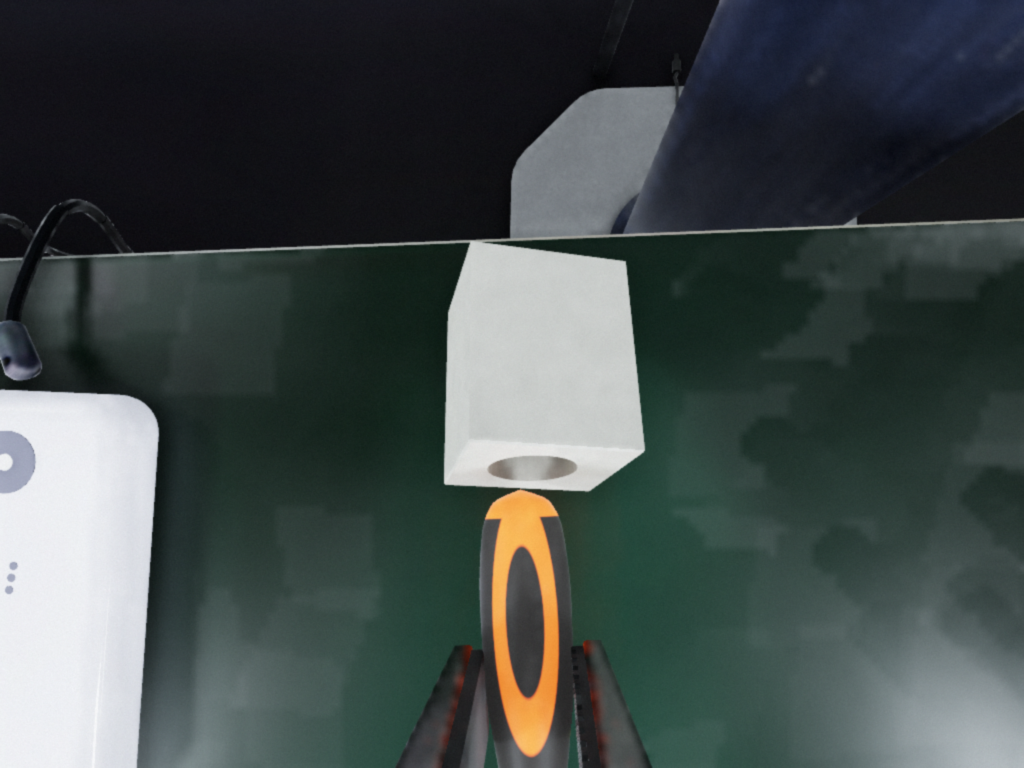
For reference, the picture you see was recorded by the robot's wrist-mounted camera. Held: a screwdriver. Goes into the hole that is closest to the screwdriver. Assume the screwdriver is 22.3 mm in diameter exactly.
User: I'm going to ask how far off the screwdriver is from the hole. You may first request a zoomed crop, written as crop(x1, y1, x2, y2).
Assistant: crop(330, 308, 790, 768)
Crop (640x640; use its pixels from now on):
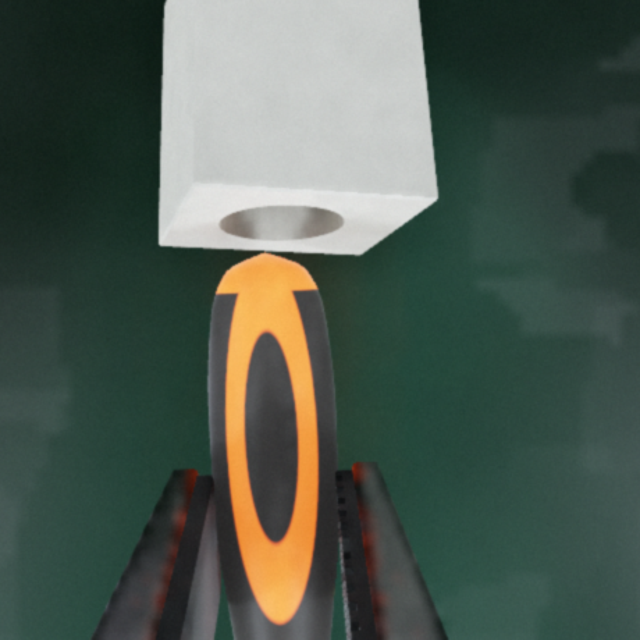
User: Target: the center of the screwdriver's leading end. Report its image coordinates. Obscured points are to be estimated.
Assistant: [264, 252]
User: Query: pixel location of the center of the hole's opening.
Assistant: [281, 223]
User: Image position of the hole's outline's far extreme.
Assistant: [281, 240]
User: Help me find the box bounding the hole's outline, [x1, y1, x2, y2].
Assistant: [219, 205, 344, 240]
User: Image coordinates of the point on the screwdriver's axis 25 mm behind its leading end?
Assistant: [271, 395]
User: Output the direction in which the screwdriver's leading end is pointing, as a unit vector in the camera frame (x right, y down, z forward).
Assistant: [-0.04, -0.98, 0.20]
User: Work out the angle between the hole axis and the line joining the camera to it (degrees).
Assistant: 74 degrees
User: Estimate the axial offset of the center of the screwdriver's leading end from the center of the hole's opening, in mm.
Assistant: 6 mm
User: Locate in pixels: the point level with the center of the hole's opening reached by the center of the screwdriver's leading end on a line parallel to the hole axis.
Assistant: [264, 220]
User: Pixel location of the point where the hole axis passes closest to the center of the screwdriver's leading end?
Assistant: [282, 256]
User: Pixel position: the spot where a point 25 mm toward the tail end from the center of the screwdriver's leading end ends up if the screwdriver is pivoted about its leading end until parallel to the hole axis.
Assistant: [268, 396]
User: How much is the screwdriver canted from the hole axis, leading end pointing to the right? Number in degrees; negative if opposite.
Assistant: -1
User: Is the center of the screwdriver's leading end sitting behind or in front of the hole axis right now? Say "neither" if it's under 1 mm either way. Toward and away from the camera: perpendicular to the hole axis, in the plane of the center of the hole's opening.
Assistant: In front
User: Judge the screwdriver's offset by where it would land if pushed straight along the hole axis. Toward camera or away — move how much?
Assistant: 3 mm away from the camera.
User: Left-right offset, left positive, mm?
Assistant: 3 mm
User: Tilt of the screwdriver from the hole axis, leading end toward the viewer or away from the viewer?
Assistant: Toward
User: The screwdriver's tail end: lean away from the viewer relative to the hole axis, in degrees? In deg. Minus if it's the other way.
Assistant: 12
